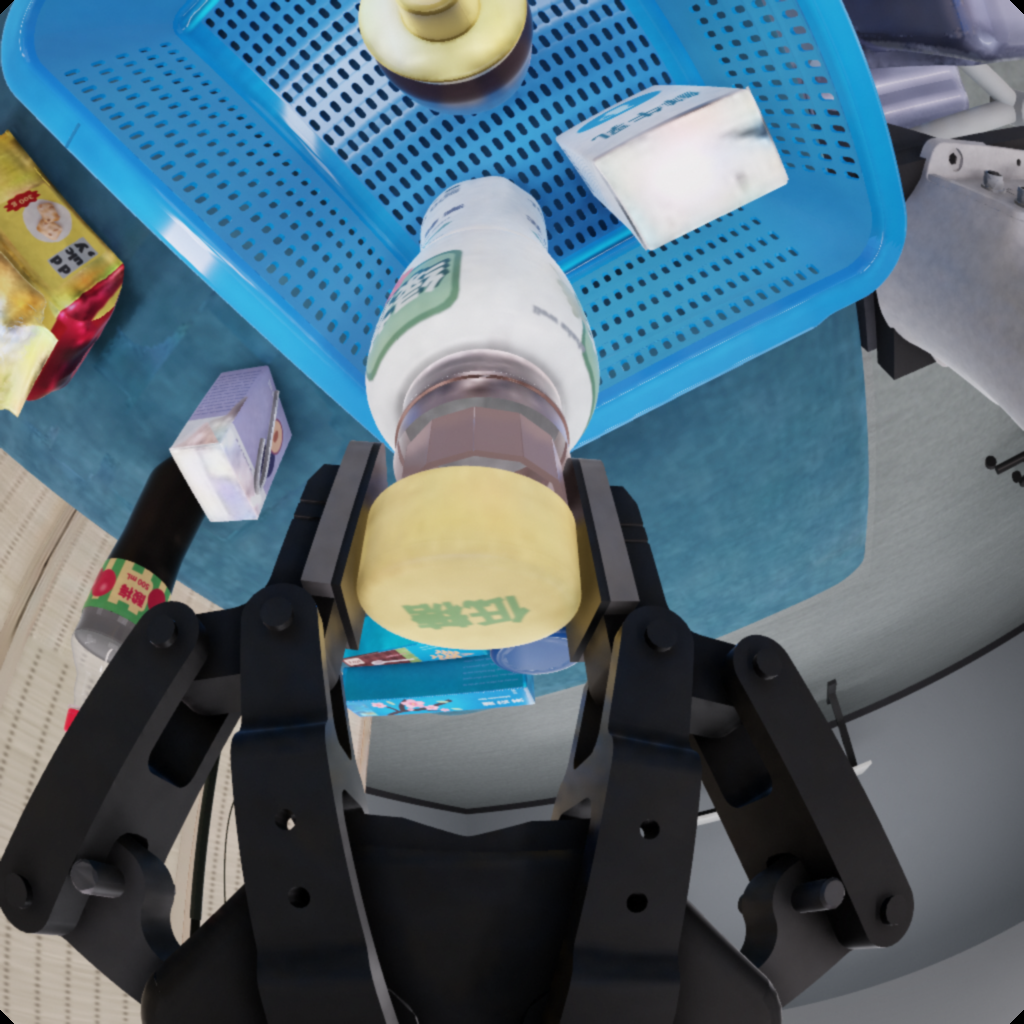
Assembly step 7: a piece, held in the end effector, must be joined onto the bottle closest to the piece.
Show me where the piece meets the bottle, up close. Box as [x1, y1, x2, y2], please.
[290, 340, 620, 670]
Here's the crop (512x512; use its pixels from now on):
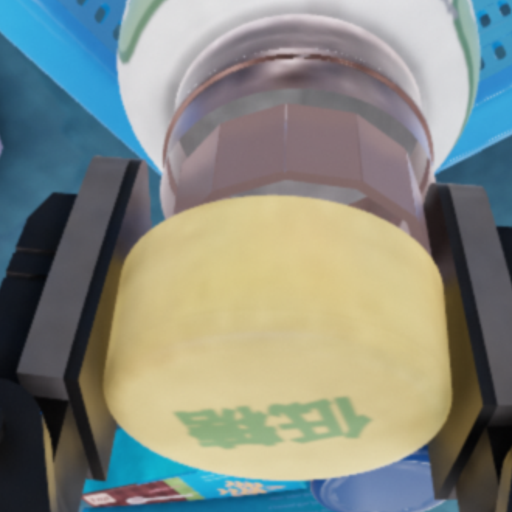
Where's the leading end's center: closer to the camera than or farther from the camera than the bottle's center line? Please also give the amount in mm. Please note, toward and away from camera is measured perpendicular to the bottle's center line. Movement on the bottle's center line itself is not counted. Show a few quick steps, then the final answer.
Leading end at (281, 301), bottle at (298, 273)
Gap along the axis ≈ 4.6 mm
Pushed straight on, it lands at (281, 274)
Its miss has a component of 1.3 px farther from the camera
Scale that way ≈ 5.19 px/mm
Offset = 1.3 / 5.19 = 0.3 mm
Final answer: Farther, 0.3 mm
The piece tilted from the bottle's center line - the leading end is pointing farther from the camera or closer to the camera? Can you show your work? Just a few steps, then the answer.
If it were straight, the piece would be seen about 50° from end-on
It's seen about 56° from end-on
Its tail end leans 56 - 50 = 6° farther from the camera, so its leading end points closer to the camera
Final answer: Closer
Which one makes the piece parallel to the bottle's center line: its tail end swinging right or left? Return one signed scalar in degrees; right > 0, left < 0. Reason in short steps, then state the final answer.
Leading end at (281, 301)
10 mm back along its center line: (278, 371)
If it were straight, that would be at (280, 367)
The difference has a component of 2.2 px left
At about 8.5 px/mm, that's 2.2 / 8.5 = 0.3 mm
Its tail end leans asin(0.3 / 10) = 2° that way, so its leading end points right
Final answer: 2
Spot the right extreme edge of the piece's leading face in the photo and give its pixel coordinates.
(441, 305)
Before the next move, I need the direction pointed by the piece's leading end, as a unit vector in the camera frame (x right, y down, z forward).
[-0.01, -0.80, 0.59]
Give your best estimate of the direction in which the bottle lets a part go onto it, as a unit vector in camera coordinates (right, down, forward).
[-0.04, -0.74, 0.68]
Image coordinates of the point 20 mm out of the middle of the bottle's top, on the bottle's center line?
(299, 404)
